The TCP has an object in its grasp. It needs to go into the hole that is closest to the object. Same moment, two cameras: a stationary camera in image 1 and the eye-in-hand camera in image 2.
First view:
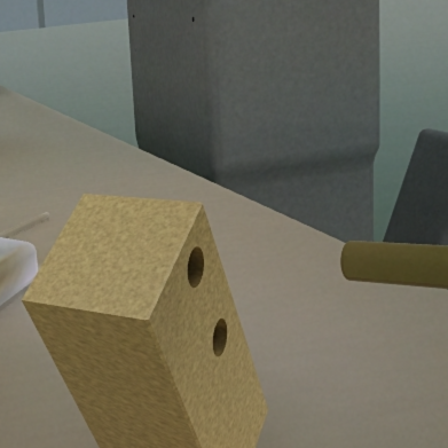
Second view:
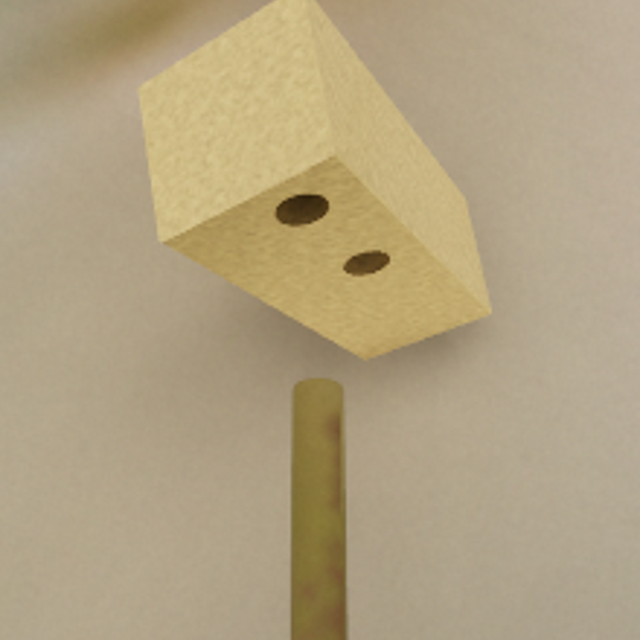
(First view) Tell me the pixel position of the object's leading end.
x=348, y=260

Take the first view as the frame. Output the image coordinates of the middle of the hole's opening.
x=195, y=267

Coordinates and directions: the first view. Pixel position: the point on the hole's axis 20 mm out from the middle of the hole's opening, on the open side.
x=297, y=279

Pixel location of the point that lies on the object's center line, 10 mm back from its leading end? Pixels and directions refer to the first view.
x=407, y=264

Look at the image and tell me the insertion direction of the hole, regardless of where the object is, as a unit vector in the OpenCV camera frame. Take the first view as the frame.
[-0.82, -0.05, 0.57]

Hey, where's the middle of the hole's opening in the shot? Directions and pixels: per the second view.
x=302, y=210

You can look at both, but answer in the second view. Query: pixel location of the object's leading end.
x=318, y=388

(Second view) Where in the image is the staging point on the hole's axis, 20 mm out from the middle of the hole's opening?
x=325, y=335

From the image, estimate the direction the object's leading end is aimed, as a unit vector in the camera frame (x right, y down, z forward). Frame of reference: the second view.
[0.00, -0.95, 0.30]

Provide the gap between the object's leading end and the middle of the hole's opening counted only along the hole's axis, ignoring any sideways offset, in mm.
30 mm

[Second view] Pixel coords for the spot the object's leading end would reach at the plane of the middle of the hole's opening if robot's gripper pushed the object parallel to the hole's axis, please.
x=282, y=190

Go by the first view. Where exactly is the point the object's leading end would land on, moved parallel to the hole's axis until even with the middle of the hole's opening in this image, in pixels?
x=189, y=244

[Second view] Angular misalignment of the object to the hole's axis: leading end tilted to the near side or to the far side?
far side

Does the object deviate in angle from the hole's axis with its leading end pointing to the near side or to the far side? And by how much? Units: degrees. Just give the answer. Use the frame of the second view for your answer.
far side, 6°

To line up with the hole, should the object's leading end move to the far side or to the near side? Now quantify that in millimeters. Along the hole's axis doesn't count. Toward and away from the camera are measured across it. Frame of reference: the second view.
far side, 6 mm

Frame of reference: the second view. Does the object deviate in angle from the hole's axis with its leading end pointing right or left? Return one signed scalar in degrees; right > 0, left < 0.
+9

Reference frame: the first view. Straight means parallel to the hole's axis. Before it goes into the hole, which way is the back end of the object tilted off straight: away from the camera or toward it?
The back end is tilted 11° toward the camera.

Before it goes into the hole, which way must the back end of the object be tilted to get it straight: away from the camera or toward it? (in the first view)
The back end must be tilted 11° away from the camera.
